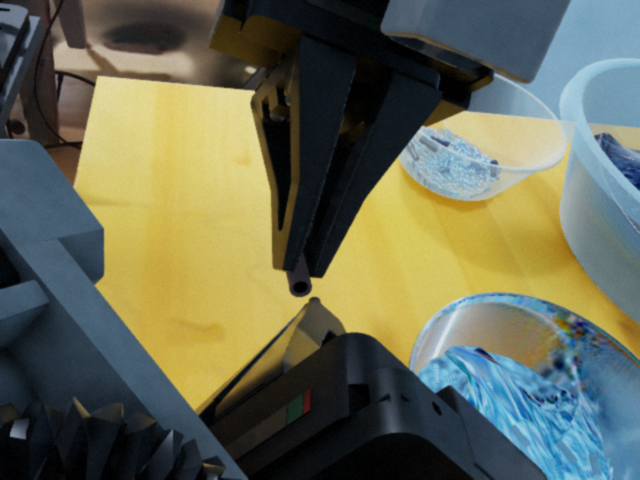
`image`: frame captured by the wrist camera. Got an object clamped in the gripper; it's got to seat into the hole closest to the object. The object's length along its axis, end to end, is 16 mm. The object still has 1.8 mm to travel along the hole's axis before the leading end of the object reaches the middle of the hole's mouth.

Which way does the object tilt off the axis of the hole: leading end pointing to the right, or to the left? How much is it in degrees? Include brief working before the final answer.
Leading end at (314, 301)
10 mm back along its center line: (313, 318)
If it were straight, that would be at (318, 319)
The difference has a component of 5.1 px to the left
At about 2.81 px/mm, that's 5.1 / 2.81 = 1.8 mm
Its rear end leans asin(1.8 / 10) = 10° that way, so its leading end points to the right
Answer: right, 10 deg
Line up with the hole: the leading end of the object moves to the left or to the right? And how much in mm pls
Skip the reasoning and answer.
left, 4.0 mm
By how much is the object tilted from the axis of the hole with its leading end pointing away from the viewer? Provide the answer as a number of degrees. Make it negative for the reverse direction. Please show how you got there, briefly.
If it were straight, the object would be seen about 41° from end-on
It's seen about 38° from end-on
Its rear end leans 41 - 38 = 3° toward the viewer, so its leading end points away from the viewer
Answer: 3
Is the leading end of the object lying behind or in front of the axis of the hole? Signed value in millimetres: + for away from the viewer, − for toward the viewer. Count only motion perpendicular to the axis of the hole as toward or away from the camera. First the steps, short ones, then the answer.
Leading end at (314, 301), hole at (300, 288)
Gap along the axis ≈ 1.8 mm
Pushed straight in, it lands at (314, 298)
Its miss has a component of 12.6 px away from the viewer
Scale that way ≈ 2.08 px/mm
Offset = 12.6 / 2.08 = 6.1 mm
Answer: 6.1
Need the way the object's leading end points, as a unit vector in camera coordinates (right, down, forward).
[0.04, -0.52, 0.86]
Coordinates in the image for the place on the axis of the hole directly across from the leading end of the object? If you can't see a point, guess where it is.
(301, 291)
